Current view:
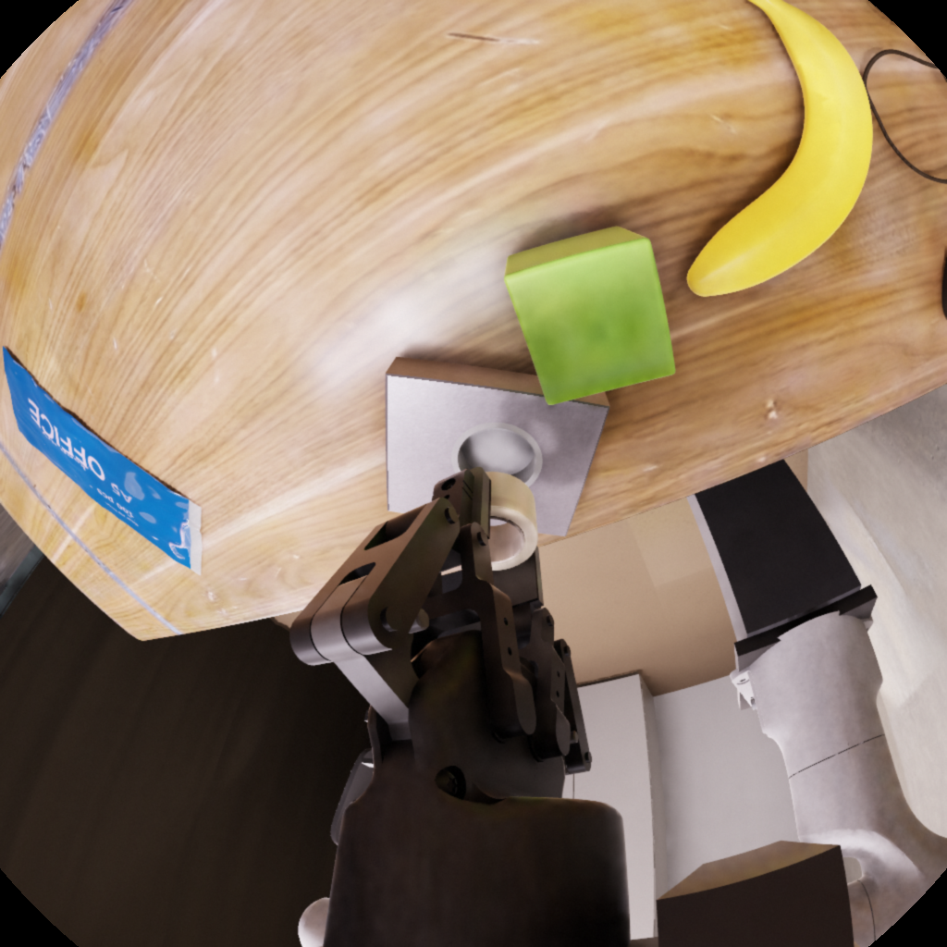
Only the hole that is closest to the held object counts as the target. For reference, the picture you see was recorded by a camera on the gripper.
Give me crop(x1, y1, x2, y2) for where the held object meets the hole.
crop(380, 400, 580, 600)
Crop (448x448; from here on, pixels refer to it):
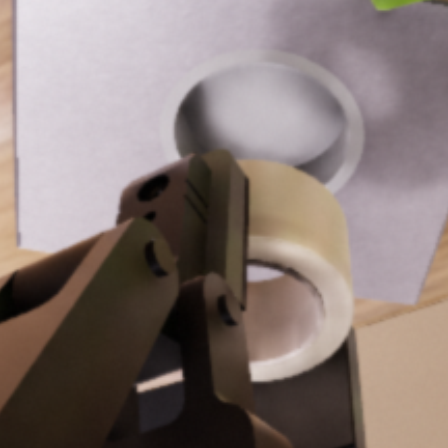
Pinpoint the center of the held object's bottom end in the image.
[250, 235]
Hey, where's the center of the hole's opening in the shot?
[261, 137]
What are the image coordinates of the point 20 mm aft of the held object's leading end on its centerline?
[248, 305]
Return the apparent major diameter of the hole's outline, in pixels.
176 px
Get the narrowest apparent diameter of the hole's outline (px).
142 px
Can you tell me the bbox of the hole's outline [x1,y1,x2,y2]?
[173, 62, 349, 204]
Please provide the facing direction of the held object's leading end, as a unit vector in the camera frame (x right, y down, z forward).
[0.05, -0.61, 0.79]
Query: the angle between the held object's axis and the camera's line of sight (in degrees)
42 degrees
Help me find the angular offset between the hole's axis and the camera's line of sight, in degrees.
36 degrees
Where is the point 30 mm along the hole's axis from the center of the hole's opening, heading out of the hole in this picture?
[253, 222]
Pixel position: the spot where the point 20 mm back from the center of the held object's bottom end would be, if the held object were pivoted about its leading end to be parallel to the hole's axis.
[243, 305]
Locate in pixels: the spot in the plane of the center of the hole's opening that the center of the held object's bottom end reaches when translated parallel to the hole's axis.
[259, 139]
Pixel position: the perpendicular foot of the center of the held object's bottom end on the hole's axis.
[252, 233]
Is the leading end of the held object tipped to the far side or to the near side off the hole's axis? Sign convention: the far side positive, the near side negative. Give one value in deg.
1
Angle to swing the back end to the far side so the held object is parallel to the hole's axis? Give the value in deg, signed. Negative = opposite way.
1
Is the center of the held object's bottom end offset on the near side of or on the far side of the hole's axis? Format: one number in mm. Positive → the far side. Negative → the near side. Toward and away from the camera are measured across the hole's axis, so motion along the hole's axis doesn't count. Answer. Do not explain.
0.5
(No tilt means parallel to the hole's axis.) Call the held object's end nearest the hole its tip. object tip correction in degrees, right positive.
3
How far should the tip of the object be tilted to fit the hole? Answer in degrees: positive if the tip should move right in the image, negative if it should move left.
+3°
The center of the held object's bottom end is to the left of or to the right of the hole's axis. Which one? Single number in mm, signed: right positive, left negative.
-0.4
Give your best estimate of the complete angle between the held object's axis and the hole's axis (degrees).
3 degrees
